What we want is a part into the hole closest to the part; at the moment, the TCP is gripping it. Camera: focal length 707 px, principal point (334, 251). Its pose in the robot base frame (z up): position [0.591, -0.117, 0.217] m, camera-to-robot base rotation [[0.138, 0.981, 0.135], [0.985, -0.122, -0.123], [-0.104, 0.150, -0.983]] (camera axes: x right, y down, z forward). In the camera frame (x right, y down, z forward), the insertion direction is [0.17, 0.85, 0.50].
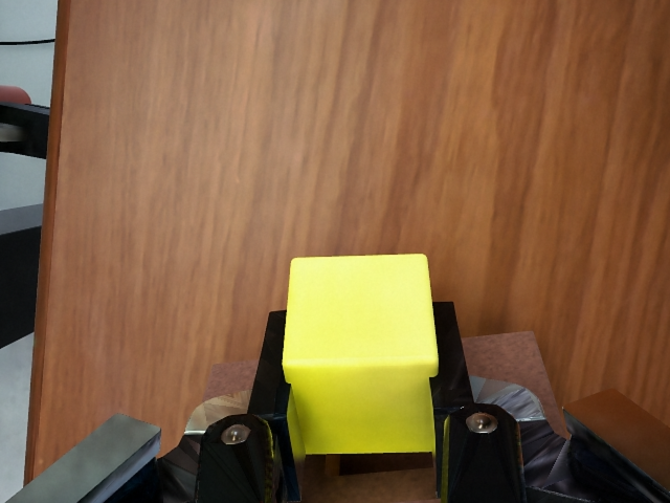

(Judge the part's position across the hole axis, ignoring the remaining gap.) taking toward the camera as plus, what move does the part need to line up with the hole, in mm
-5.9 mm

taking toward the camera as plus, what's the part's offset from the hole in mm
+5.9 mm

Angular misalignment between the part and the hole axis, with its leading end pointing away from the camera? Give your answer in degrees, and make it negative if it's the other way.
10.6

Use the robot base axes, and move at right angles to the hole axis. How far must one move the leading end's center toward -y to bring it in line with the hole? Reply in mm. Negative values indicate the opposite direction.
-4.2

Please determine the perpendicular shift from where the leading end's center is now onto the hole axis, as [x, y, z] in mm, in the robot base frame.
[-2.4, 4.2, -5.9]

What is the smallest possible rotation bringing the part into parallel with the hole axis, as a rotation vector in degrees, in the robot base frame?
[2, -10, 6]

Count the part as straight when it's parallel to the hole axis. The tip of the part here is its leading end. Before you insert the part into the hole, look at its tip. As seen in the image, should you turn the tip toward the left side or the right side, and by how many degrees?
The right side, 5.1 degrees

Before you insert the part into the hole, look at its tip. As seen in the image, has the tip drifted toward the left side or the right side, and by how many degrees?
The left side, 5.1 degrees

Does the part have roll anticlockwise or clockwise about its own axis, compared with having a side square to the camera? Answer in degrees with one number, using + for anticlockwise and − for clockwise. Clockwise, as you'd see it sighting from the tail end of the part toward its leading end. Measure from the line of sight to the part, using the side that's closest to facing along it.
-2.0

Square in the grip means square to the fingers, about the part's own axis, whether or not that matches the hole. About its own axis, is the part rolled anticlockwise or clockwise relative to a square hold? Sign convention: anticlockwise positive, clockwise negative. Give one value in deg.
-0.4

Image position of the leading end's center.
(366, 396)

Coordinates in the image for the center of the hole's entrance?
(392, 417)

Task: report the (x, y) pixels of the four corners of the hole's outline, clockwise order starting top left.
(330, 378), (452, 366), (467, 465), (322, 477)

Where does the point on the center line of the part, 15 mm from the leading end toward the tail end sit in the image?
(364, 351)

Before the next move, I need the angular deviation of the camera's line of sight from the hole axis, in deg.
46.3

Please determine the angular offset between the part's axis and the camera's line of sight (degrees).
37.8

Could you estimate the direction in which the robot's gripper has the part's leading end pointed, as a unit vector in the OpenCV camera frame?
[0.06, 0.76, 0.65]

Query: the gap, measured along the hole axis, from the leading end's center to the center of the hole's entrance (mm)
13.1

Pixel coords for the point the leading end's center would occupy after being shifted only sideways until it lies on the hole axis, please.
(384, 375)

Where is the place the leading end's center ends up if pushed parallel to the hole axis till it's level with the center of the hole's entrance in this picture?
(374, 439)
